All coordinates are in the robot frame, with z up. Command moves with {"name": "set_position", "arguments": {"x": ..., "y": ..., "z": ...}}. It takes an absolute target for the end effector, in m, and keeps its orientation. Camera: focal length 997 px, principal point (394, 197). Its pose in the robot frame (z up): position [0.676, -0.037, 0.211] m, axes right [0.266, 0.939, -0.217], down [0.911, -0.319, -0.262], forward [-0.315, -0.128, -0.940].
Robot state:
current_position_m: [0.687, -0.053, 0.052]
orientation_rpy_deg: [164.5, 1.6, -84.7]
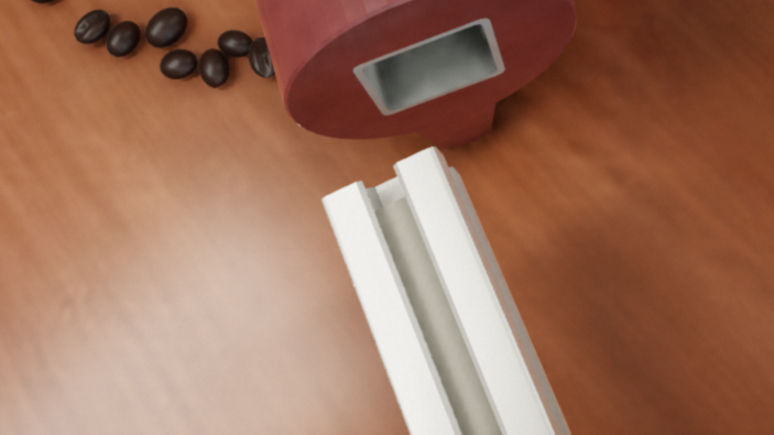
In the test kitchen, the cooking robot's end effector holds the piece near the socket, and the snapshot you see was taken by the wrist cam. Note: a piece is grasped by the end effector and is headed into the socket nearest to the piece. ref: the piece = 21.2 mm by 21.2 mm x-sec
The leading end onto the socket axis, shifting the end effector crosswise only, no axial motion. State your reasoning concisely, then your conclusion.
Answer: Now at [0.687, -0.053, 0.052]
Move by [0.000, 0.013, -0.005]
x: 0.687 + 0.000 = 0.687
y: -0.053 + 0.013 = -0.040
z: 0.052 - 0.005 = 0.047
Answer: {"name": "set_position", "arguments": {"x": 0.687, "y": -0.040, "z": 0.047}}
